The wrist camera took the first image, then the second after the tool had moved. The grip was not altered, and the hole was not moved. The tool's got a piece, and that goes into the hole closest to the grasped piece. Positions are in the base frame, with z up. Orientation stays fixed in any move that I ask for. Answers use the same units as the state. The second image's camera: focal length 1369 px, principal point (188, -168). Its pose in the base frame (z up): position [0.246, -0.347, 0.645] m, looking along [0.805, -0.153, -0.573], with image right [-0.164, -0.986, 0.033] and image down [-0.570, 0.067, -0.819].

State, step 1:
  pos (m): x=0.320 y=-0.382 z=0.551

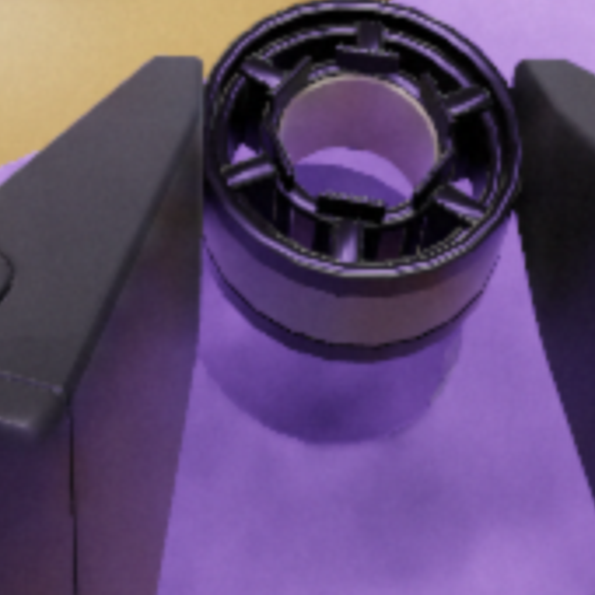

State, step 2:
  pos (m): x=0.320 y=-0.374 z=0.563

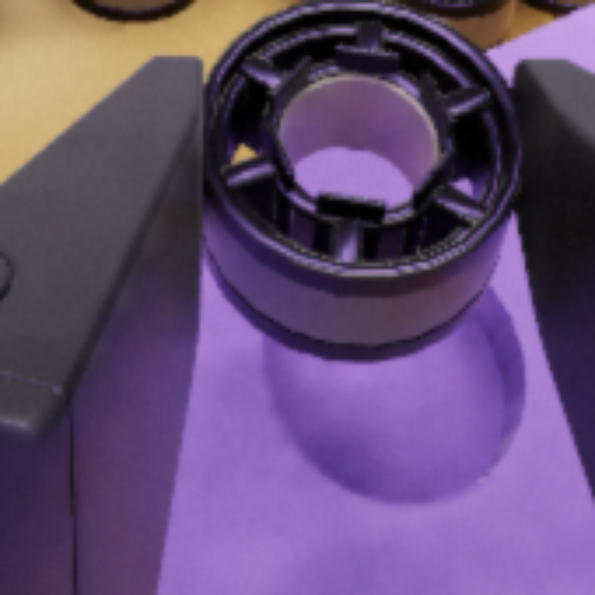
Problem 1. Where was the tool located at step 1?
x=0.320 y=-0.382 z=0.551
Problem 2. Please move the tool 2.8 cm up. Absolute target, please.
x=0.320 y=-0.374 z=0.591
